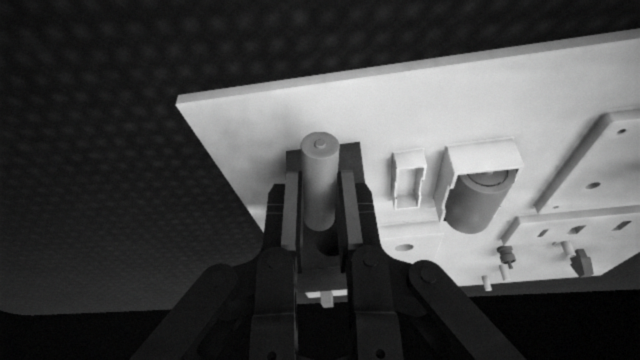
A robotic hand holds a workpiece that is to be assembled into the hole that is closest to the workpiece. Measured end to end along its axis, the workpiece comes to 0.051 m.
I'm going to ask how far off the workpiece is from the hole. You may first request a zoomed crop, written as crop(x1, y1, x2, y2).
crop(260, 140, 420, 300)
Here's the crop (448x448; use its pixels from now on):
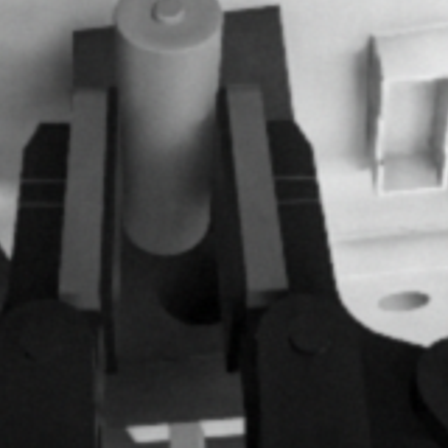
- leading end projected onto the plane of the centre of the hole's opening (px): (174,244)
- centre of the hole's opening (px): (202,277)

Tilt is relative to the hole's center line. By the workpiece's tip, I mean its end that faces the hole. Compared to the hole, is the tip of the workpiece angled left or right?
Left.

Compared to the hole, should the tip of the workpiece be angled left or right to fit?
Right.

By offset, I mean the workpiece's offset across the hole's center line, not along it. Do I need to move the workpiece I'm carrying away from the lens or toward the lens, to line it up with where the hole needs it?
I need to move it toward the lens.

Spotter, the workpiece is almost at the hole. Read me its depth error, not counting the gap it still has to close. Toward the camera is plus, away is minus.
-8.0 mm
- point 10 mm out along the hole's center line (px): (195,254)

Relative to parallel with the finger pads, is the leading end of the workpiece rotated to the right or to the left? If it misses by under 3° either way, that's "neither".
neither
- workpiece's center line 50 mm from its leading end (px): (168,12)
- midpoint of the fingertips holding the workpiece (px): (167,158)

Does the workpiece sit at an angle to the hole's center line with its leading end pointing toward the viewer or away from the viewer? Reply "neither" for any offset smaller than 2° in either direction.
toward
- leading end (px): (165,220)

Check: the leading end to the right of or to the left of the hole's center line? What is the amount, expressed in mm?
left, 2.9 mm

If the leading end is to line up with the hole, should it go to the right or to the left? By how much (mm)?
right, 2.9 mm
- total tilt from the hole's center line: 13°
